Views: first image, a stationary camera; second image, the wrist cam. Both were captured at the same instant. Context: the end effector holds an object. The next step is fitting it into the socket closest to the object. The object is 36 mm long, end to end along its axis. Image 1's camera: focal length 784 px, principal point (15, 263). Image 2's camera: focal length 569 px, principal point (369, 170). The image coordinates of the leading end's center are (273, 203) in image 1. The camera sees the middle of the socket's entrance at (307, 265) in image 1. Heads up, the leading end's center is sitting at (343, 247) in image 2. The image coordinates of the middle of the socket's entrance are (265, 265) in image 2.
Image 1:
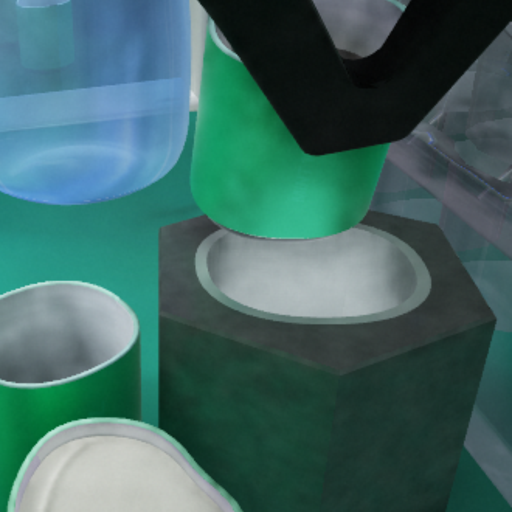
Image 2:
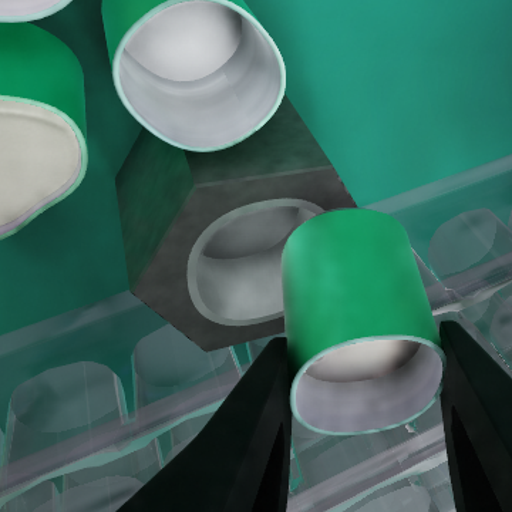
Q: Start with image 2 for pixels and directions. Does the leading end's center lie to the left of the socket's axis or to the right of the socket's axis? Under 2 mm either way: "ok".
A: Right
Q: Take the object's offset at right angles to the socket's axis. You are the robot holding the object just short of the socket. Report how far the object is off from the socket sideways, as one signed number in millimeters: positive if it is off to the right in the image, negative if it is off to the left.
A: +17.1 mm
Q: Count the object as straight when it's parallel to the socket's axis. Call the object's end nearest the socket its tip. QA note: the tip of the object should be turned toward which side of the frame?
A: Left
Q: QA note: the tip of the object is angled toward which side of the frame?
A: Right
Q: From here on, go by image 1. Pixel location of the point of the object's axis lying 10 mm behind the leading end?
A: (283, 159)
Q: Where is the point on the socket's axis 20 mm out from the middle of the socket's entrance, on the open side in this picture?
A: (319, 153)
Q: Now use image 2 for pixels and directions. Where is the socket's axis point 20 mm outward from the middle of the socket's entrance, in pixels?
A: (293, 334)
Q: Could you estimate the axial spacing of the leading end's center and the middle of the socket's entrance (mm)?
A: 2.9 mm
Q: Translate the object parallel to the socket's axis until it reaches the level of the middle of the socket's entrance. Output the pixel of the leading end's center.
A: (338, 239)
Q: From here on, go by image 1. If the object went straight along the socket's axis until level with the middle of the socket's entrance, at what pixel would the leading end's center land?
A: (272, 217)
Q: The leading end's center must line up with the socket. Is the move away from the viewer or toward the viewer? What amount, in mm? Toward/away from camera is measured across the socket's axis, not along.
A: Toward, 16.1 mm
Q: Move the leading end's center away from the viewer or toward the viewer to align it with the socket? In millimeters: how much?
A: Toward, 16.1 mm
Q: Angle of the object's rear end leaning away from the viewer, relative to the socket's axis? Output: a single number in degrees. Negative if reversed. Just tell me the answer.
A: -13
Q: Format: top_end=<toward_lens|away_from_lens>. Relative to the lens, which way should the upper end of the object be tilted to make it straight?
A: top_end=away_from_lens
